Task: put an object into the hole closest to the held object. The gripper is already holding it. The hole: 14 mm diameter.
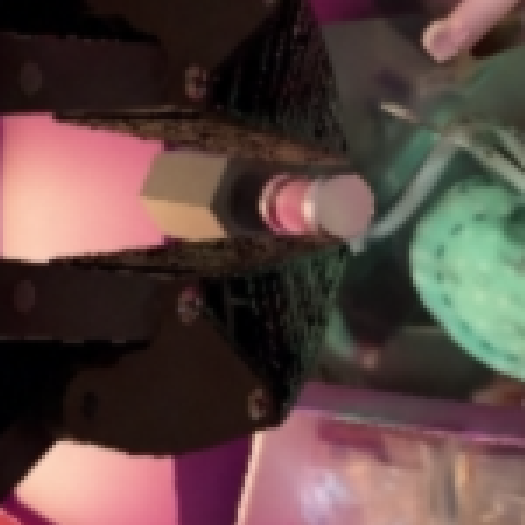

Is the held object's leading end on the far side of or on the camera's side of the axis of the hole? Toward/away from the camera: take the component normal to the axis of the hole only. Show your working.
Leading end at [287, 203], hole at [255, 200]
Gap along the axis ≈ 17.1 mm
Pushed straight in, it lands at [249, 198]
Its miss has a component of 6.7 px towards the camera
Scale that way ≈ 3.79 px/mm
Offset = 6.7 / 3.79 = 1.8 mm
Answer: camera's side

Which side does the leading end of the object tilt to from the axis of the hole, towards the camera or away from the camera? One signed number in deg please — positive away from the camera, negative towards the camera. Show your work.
If it were straight, the object would be seen about 31° from end-on
It's seen about 16° from end-on
Its rear end leans 31 - 16 = 15° towards the camera, so its leading end points away from the camera
Answer: 15
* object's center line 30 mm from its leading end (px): [329, 212]
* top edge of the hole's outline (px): [259, 169]
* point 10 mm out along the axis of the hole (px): [277, 203]
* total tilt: 16°
